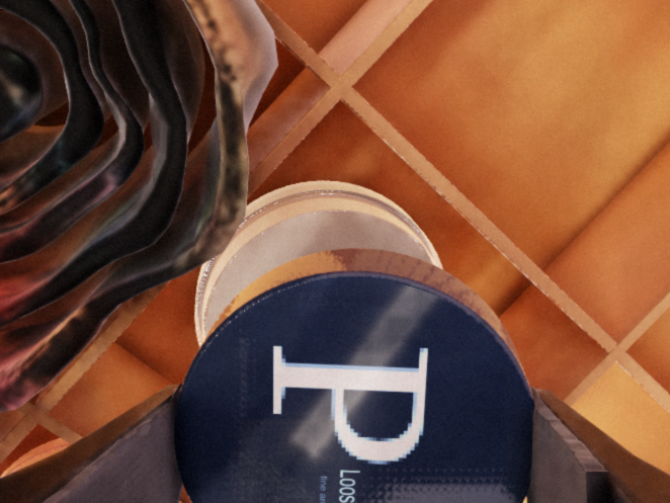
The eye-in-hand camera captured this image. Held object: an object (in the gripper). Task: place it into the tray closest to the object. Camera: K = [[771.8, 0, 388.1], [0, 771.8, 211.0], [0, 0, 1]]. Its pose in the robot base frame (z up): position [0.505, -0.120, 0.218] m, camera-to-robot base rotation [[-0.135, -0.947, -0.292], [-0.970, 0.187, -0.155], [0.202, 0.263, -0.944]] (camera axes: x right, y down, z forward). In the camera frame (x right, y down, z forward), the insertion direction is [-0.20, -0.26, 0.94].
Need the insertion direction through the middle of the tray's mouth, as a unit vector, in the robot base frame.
[0.00, 0.00, -1.00]
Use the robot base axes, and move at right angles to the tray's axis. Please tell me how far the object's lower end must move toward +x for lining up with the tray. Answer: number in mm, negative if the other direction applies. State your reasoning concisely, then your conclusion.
Move to the right ≈ -0.6 mm, along [0.13, -0.99, 0.00]
Move further from the camera ≈ -1.5 mm, along [-0.99, -0.13, 0.00]
x: -0.6 × 0.13 + -1.5 × -0.99 = 1.4 mm
Answer: 1.4
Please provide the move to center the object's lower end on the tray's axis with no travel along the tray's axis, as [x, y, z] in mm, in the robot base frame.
[1.4, 0.8, 0.0]
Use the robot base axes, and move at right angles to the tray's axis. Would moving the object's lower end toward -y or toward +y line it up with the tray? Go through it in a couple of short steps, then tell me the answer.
Move to the right ≈ -0.6 mm, along [0.13, -0.99, 0.00]
Move further from the camera ≈ -1.5 mm, along [-0.99, -0.13, 0.00]
y: -0.6 × -0.99 + -1.5 × -0.13 = 0.8 mm
Answer: +y
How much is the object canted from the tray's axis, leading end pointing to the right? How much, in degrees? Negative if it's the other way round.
11
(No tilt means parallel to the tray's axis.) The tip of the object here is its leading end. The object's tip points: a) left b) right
b
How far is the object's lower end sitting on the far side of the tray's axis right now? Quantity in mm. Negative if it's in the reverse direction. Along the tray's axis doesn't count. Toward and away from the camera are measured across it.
1.5
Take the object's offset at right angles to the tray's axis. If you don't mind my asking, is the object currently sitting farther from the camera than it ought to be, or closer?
farther
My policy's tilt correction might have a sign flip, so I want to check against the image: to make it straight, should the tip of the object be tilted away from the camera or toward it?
The tip should be tilted toward the camera.
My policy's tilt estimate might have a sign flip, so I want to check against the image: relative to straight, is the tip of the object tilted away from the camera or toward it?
The tip is tilted away from the camera.
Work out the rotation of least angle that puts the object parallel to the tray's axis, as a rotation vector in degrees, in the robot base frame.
[12, -3, 0]
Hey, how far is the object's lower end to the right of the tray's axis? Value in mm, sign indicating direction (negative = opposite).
0.6
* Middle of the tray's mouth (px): x=347, y=382
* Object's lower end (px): x=359, y=407
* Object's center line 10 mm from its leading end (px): x=356, y=434
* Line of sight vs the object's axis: 28 degrees
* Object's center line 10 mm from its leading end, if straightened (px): x=368, y=434
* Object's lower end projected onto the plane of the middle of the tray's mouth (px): x=352, y=387
